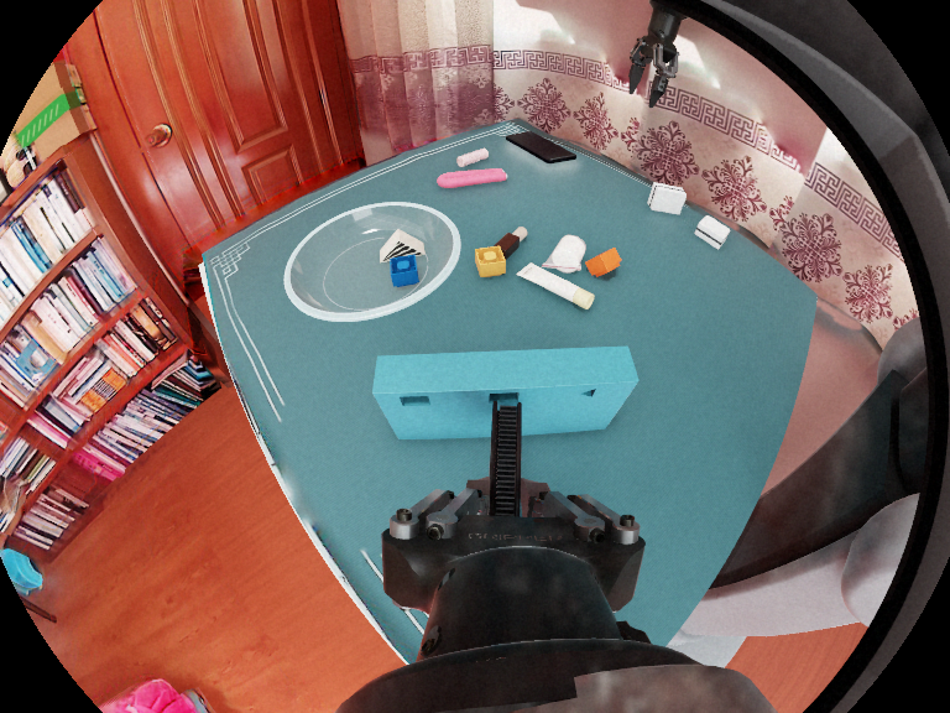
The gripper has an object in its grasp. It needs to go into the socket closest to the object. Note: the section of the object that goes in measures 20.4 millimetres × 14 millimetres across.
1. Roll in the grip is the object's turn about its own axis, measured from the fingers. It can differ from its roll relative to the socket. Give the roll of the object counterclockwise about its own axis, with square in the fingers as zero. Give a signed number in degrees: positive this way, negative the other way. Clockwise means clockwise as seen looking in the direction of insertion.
-1.0
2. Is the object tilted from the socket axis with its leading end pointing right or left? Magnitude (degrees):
Right, 5.7 degrees
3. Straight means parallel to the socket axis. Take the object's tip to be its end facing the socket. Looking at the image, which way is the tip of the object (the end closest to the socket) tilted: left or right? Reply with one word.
right
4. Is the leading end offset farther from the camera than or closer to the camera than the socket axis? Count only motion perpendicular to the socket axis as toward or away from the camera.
Farther
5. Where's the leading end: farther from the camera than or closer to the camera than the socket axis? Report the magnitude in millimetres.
Farther, 4.0 mm
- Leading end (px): (506, 405)
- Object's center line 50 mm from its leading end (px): (504, 472)
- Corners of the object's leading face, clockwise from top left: (493, 400), (522, 401), (519, 410), (492, 408)
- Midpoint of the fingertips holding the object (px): (504, 479)
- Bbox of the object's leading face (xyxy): [492, 400, 522, 410]
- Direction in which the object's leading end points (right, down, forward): [0.07, -0.83, 0.56]
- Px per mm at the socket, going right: 1.4
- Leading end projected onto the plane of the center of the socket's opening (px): (506, 400)
